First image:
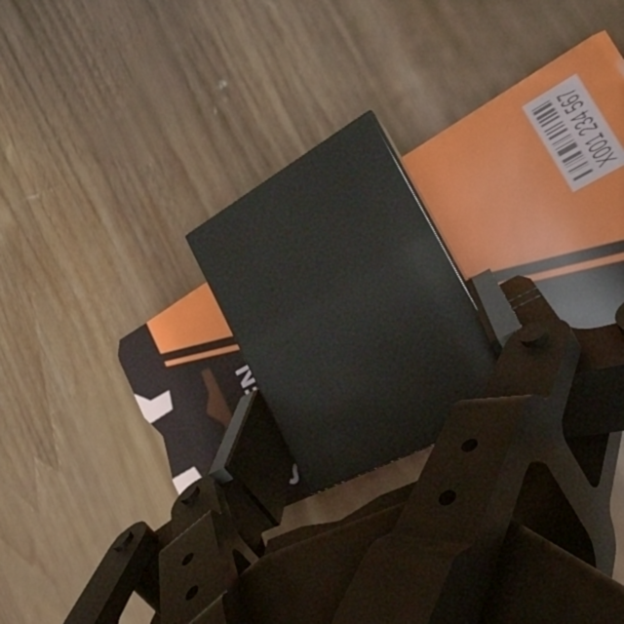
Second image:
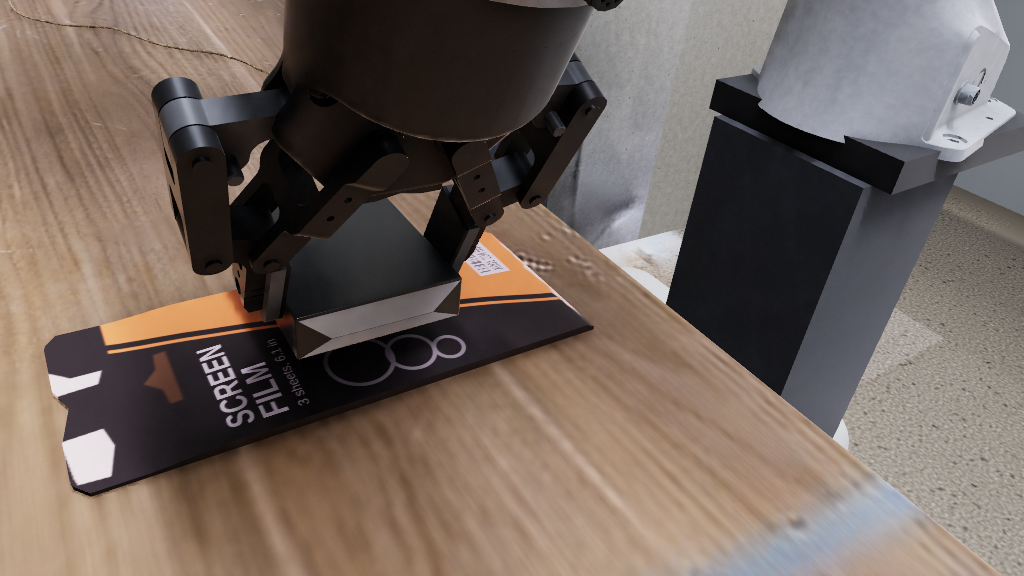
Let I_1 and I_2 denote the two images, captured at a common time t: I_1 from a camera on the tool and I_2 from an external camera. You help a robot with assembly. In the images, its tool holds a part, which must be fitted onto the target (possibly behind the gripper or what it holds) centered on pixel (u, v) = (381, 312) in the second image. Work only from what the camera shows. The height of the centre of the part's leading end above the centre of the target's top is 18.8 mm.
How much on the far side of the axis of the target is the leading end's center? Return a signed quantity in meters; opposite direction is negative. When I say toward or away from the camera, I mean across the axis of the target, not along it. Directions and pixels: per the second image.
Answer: 0.0000
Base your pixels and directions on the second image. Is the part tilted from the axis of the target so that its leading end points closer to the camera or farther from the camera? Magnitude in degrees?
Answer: Farther, 1 deg
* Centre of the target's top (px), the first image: (420, 300)
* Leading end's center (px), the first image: (356, 307)
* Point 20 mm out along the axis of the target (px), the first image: (410, 301)
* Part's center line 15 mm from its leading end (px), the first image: (342, 309)
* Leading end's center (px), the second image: (340, 277)
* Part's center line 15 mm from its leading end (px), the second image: (340, 248)
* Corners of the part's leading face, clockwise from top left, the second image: (230, 243), (372, 215), (460, 315), (298, 361)
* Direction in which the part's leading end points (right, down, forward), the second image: [-0.11, 0.82, 0.57]
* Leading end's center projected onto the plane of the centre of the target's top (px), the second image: (342, 313)
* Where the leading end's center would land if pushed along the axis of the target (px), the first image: (371, 305)
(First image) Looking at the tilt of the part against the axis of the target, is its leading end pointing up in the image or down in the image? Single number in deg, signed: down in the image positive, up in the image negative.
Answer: -1
